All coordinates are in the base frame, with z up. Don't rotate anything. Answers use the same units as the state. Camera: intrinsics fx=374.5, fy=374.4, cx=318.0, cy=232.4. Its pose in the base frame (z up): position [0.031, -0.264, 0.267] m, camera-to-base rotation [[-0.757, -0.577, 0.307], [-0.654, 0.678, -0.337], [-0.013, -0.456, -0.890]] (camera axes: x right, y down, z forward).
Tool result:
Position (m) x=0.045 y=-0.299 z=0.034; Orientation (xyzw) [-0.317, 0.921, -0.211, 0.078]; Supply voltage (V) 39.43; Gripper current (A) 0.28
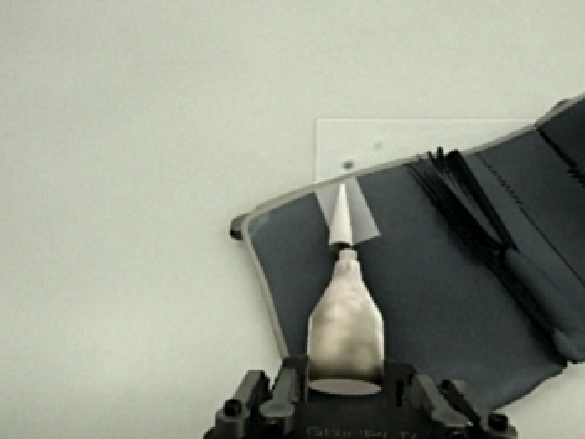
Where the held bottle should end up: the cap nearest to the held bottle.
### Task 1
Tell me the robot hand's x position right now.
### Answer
0.045 m
